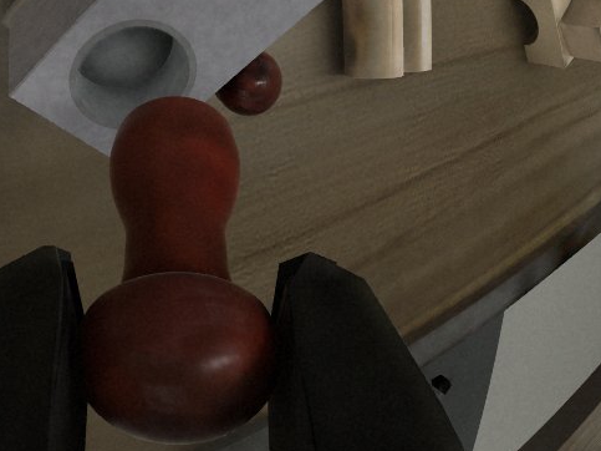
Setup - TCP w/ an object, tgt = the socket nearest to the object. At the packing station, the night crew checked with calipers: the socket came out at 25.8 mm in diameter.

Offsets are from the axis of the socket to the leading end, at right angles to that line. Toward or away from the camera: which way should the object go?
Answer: Toward the camera
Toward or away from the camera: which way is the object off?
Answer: Away from the camera
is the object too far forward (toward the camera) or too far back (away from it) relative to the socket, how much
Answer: too far back, 2.8 mm
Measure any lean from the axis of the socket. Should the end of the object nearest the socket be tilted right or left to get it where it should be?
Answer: left
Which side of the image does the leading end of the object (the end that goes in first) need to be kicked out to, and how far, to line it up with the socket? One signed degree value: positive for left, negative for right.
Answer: 13°
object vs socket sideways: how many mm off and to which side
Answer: 3.1 mm, right
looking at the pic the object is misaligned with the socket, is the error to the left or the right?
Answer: to the right
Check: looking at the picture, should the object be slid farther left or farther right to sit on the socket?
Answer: Farther left
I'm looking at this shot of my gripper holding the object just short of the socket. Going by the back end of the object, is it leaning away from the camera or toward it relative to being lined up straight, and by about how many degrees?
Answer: Toward the camera, 6°
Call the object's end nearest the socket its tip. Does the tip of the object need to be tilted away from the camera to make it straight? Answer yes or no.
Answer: no
